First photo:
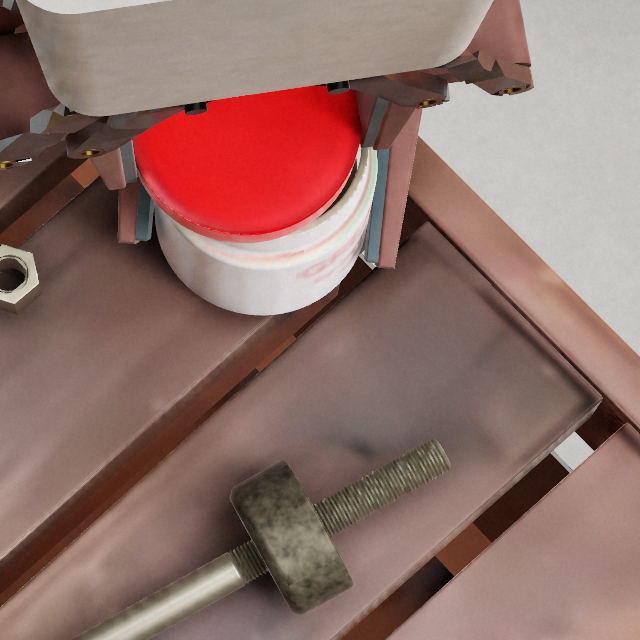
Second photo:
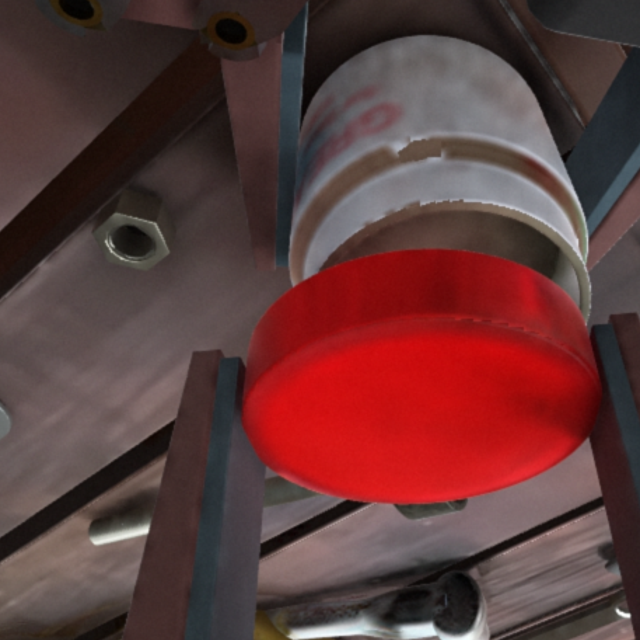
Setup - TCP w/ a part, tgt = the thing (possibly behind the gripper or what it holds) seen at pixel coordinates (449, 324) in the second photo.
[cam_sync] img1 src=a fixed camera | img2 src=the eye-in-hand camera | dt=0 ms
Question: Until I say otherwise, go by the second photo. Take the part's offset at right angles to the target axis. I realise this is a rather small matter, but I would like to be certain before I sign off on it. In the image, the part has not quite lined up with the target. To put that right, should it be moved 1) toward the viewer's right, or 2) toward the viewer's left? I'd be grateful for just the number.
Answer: 1

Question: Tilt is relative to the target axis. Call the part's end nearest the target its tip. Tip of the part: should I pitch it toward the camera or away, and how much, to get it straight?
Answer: Away, 8°

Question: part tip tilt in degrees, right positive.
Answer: 2

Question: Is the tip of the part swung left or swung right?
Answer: It's swung right.

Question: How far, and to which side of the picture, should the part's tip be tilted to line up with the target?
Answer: 2° to the left
